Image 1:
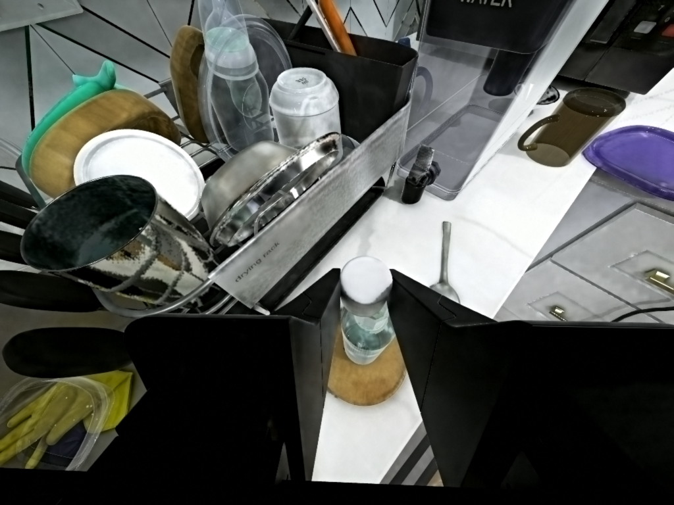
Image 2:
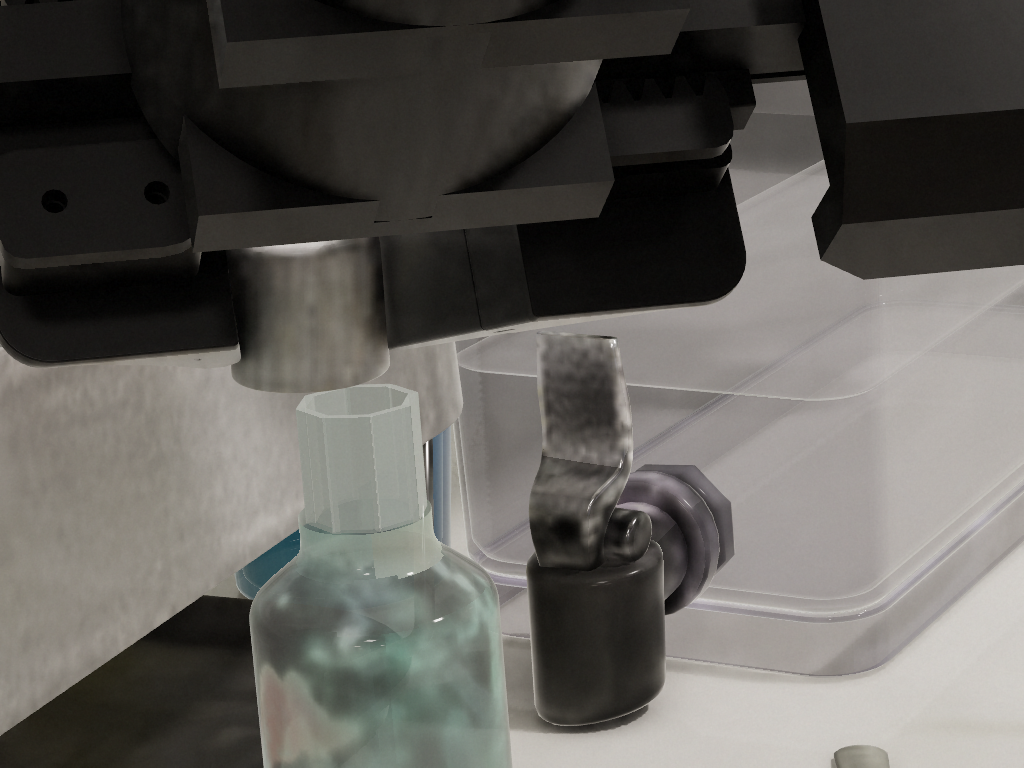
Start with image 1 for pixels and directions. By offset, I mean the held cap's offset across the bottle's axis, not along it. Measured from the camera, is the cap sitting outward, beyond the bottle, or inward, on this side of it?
Outward

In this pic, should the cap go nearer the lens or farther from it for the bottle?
Nearer

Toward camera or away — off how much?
2.5 mm away from the camera.

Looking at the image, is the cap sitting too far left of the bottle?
Yes

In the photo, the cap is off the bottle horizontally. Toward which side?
The left side

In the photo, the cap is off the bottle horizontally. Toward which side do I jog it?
The right side
